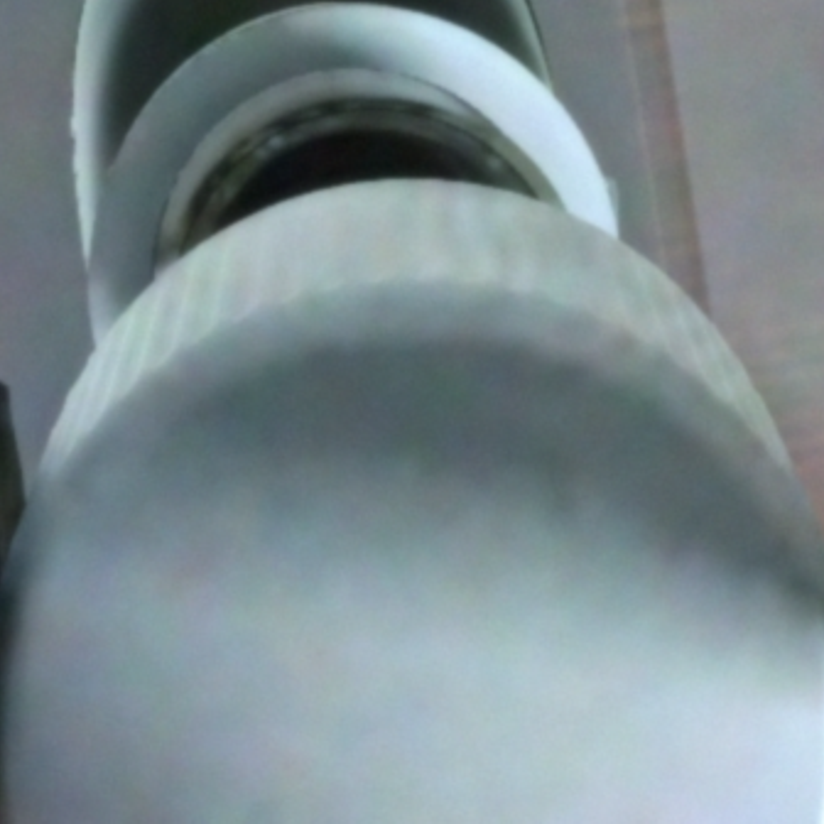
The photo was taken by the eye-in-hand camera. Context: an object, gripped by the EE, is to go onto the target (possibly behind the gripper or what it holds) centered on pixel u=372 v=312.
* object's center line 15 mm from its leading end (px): [420, 724]

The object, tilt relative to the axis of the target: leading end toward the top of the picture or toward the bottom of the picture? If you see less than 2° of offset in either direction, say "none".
up

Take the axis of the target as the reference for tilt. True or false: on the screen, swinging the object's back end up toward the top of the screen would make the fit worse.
False
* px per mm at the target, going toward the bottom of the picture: 20.6
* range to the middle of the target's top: 12.7 cm

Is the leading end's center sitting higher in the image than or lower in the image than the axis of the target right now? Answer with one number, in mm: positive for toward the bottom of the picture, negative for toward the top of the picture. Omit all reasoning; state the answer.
+5.9

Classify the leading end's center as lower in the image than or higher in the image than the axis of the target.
lower

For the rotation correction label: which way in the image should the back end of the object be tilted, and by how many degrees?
Right, 4°

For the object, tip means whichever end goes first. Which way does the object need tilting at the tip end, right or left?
Left
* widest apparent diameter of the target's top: 459 px
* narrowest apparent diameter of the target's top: 437 px
